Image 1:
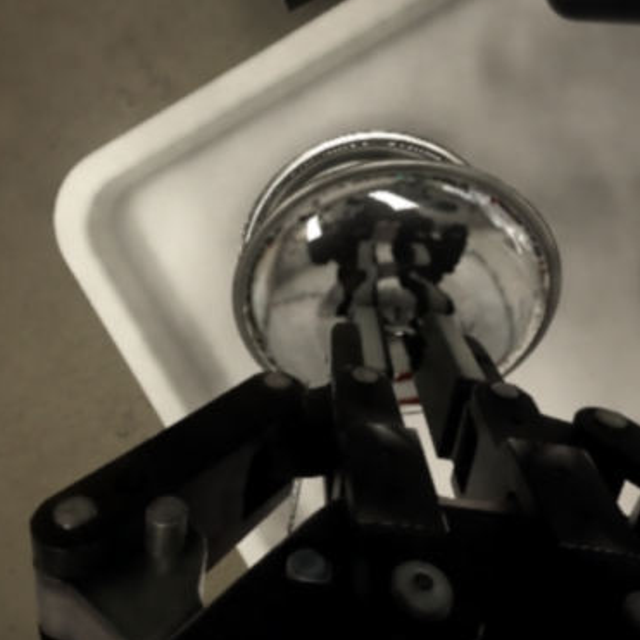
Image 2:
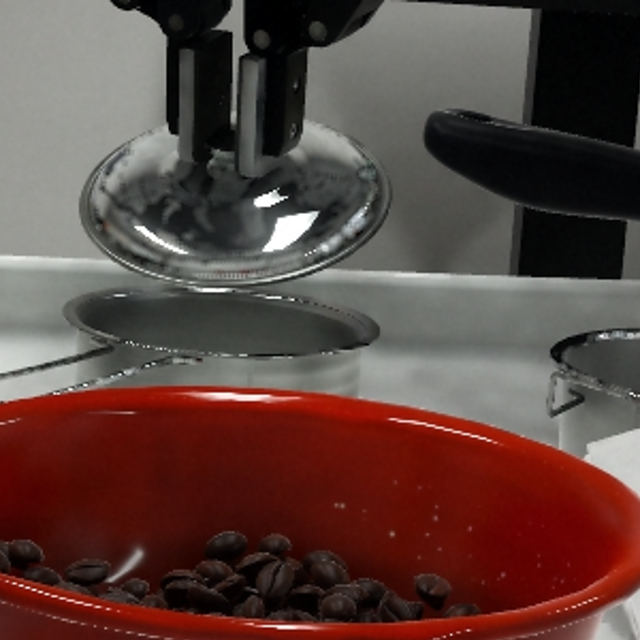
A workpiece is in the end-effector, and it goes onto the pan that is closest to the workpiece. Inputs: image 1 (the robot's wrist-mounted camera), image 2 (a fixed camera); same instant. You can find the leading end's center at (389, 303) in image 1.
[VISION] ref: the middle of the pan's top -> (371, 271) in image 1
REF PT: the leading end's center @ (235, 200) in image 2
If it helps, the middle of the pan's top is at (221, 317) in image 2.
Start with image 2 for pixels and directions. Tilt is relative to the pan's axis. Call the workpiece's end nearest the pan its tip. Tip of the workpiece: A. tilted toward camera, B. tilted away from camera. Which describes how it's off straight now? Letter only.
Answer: B

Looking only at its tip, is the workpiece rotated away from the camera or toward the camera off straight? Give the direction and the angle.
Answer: Away from the camera, 24°

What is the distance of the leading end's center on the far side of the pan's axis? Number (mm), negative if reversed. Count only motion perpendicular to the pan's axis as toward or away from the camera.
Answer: -4

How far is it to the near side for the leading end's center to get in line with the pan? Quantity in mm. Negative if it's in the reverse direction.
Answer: -4

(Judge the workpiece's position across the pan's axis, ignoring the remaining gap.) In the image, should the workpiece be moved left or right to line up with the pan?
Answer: Left

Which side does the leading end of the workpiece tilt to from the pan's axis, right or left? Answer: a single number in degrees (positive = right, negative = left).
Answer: 6
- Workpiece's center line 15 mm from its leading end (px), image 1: (395, 336)
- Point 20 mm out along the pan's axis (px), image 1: (375, 281)
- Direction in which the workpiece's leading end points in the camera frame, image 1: [0.08, -0.59, 0.80]
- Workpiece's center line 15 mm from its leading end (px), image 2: (232, 159)
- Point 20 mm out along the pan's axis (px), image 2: (225, 254)
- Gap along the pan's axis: 38 mm
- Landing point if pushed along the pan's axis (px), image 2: (227, 321)
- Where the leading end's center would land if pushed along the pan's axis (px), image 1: (381, 280)

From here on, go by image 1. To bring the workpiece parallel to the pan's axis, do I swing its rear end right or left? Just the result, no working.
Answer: Left

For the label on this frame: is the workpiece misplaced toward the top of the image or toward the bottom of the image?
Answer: Bottom
